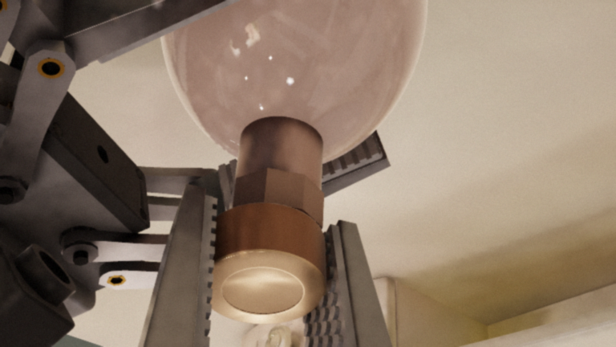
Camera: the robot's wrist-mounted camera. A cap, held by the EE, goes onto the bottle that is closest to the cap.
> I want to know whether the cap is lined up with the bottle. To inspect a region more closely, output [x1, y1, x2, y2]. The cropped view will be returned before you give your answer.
[200, 130, 410, 340]
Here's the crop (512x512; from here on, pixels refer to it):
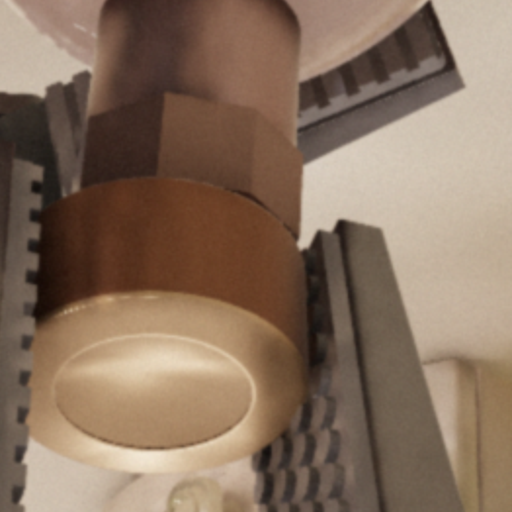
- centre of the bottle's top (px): (179, 242)
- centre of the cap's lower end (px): (157, 271)
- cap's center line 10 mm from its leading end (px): (154, 354)
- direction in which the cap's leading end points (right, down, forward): [-0.01, -0.72, 0.69]
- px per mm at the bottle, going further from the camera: 5.2
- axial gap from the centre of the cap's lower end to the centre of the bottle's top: 3 mm
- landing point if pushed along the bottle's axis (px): (160, 241)

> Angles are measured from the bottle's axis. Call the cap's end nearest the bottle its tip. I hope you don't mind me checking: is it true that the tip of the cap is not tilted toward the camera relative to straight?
Yes

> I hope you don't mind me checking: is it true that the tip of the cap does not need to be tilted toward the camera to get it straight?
No

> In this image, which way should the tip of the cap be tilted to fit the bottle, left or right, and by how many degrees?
Right, 3 degrees

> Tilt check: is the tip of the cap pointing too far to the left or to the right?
left
